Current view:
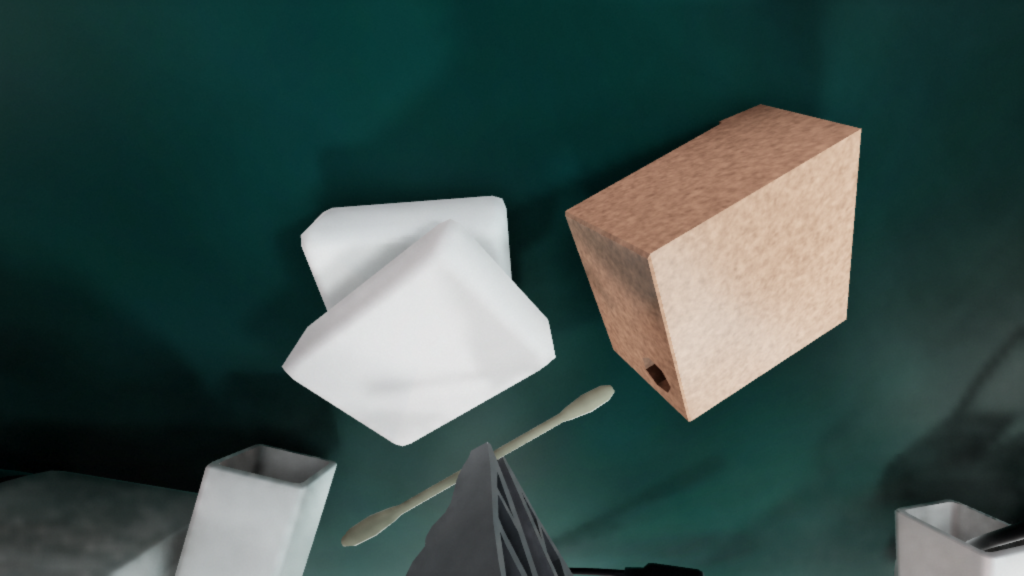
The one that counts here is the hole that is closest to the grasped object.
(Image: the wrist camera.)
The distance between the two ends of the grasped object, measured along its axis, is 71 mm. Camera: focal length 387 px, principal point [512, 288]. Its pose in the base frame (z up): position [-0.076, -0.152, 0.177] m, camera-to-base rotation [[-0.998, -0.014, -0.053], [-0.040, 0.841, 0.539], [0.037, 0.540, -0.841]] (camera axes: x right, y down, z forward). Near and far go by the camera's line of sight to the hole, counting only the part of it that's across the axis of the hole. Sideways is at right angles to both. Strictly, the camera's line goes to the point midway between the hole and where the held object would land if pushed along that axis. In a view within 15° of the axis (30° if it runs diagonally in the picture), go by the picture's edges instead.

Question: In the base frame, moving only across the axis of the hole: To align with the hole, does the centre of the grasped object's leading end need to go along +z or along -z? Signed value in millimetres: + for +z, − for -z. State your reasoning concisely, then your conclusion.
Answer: Move toward the bottom of the picture ≈ 2.6 mm, along [-0.49, 0.46, 0.74]
Move to the far side ≈ 2.6 mm, along [-0.14, 0.80, -0.59]
z: 2.6 × 0.74 + 2.6 × -0.59 = 0.4 mm
=> 0.4
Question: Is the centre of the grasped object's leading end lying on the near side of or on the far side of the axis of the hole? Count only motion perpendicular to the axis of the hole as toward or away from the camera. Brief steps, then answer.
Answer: Leading end at [612, 388], hole at [656, 374]
Gap along the axis ≈ 11.7 mm
Pushed straight in, it lands at [652, 363]
Its miss has a component of 3.1 px to the near side
Scale that way ≈ 1.21 px/mm
Offset = 3.1 / 1.21 = 2.6 mm
=> Near side
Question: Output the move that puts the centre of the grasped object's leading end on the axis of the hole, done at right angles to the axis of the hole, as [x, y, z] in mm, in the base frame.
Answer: [-1.7, 3.2, 0.4]
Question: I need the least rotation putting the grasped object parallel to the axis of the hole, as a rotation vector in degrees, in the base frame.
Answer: [1, -2, 1]
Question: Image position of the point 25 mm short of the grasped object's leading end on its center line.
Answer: [521, 440]
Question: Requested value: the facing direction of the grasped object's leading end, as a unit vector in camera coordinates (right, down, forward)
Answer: [0.88, -0.47, 0.08]
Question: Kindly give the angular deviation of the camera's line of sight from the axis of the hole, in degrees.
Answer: 73 deg
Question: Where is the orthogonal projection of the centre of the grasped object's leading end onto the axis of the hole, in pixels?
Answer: [617, 399]
